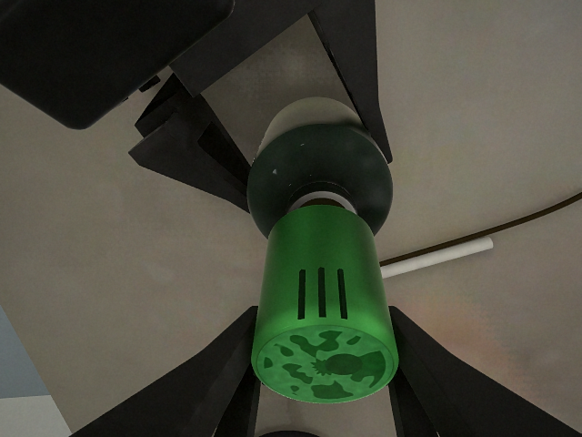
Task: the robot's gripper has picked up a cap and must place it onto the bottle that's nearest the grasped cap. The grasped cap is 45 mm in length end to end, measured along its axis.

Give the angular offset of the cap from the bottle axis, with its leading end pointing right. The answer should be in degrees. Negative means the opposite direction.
1

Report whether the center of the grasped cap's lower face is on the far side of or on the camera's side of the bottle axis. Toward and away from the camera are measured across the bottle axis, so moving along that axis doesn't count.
far side

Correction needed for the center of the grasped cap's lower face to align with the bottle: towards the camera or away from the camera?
towards

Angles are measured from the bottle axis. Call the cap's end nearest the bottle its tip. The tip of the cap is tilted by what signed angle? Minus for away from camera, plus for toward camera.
+11°

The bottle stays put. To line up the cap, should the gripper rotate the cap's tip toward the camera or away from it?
Rotate the tip 11° away from the camera.
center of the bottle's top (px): (321, 226)
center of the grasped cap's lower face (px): (320, 247)
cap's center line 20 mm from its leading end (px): (321, 291)
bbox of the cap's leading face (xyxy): [267, 204, 374, 284]
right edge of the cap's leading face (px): (374, 245)
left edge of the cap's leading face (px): (267, 250)
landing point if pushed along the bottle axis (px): (320, 240)
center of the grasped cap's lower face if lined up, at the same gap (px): (322, 233)
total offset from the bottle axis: 6 mm
